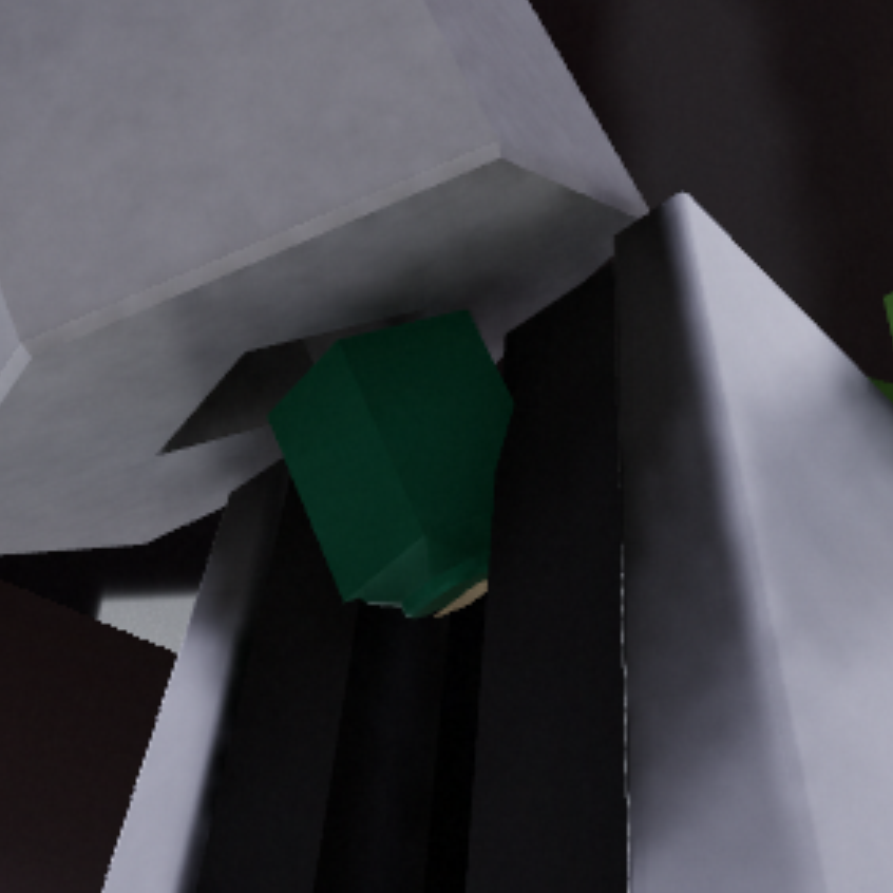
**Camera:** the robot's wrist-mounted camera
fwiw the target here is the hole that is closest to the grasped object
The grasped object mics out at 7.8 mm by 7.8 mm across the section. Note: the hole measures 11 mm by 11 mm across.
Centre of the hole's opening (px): (292, 381)
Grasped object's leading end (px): (367, 362)
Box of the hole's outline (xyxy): [154, 307, 430, 456]
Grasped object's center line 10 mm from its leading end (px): (455, 556)
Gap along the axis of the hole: 1 mm
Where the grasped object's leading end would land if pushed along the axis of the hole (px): (357, 340)
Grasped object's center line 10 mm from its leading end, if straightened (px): (456, 555)
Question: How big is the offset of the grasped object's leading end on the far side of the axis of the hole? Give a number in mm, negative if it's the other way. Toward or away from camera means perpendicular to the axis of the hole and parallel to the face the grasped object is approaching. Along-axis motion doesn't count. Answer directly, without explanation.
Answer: -2
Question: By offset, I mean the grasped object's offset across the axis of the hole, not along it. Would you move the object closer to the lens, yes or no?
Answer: No
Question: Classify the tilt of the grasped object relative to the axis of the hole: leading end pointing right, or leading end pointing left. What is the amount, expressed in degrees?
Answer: Right, 0.5°
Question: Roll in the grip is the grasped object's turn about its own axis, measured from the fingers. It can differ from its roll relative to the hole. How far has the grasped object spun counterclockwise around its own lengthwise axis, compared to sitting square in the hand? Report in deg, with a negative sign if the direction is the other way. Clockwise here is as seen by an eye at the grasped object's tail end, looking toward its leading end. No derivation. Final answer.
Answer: 21.4
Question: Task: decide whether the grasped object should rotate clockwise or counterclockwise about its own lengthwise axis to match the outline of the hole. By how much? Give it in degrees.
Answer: Clockwise, 0.5°
